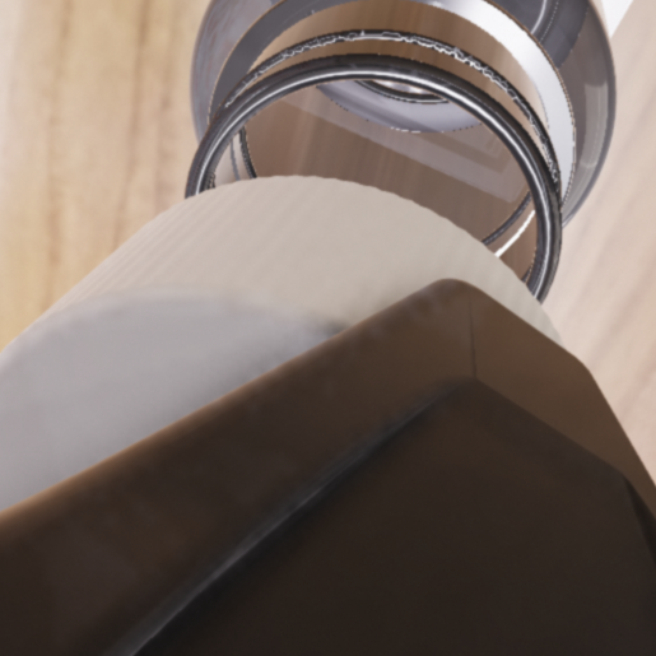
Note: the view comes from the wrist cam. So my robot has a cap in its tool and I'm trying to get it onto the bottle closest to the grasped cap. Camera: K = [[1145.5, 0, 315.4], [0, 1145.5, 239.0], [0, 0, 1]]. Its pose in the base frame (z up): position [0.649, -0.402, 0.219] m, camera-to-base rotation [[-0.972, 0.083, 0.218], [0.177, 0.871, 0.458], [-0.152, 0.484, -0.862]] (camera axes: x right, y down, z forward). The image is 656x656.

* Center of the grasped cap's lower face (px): [318, 425]
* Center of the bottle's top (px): [366, 239]
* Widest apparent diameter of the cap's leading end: 532 px
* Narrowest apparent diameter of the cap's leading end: 440 px
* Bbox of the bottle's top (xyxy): [180, 57, 562, 394]
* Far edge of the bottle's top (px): [331, 389]
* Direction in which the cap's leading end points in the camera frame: [0.28, -0.36, 0.89]
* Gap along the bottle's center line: 22.9 mm
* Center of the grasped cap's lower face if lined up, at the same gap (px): [329, 399]
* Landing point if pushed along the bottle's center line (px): [357, 262]
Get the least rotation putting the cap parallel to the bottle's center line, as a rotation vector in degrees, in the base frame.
[-8, -6, 0]
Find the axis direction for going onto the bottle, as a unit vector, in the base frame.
[0.00, 0.00, -1.00]
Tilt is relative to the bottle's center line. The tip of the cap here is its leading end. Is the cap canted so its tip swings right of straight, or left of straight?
Right
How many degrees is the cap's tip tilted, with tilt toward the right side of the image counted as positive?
8.6°
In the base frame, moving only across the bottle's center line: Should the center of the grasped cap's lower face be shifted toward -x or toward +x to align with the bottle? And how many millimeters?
1.2 mm -x
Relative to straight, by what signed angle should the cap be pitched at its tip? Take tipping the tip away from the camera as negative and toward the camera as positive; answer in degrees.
+5.6°
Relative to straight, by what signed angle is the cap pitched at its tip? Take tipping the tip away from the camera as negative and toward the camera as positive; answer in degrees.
-5.6°
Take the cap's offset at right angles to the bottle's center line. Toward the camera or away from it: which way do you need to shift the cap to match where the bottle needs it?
Toward
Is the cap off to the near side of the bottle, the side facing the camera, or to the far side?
far
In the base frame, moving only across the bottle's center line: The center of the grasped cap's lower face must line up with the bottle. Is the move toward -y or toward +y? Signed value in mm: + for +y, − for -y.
-2.2
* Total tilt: 10.2°
